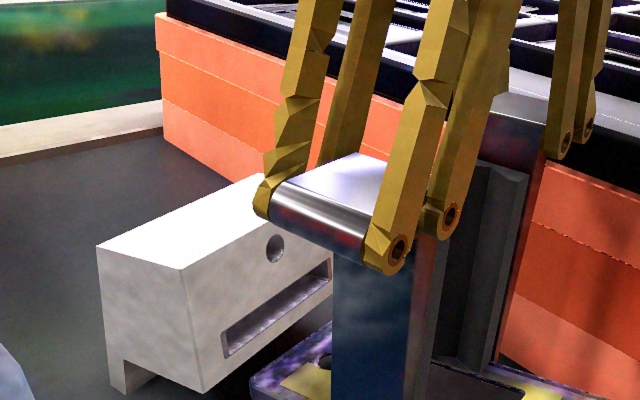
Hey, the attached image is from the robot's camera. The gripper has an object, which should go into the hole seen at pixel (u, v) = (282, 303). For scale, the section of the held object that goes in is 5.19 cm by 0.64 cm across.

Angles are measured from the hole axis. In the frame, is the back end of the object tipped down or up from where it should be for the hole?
down

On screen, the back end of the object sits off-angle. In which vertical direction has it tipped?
Down

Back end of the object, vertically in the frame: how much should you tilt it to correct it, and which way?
2°, up

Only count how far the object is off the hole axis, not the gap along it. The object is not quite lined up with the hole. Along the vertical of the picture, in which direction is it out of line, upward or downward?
Downward

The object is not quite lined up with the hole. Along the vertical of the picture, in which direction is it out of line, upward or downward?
Downward

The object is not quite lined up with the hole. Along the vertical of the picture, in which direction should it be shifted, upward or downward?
Upward

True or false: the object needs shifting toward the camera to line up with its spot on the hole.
True

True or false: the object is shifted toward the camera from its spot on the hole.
False

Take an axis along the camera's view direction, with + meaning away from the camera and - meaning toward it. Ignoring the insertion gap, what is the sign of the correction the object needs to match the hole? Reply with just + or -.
-

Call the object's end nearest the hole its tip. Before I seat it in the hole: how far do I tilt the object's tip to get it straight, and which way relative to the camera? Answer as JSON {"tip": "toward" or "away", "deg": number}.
{"tip": "toward", "deg": 4}

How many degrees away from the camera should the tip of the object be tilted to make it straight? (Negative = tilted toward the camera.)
-4°

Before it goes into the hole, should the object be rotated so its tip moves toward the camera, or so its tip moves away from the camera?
It should be rotated so its tip moves toward the camera.
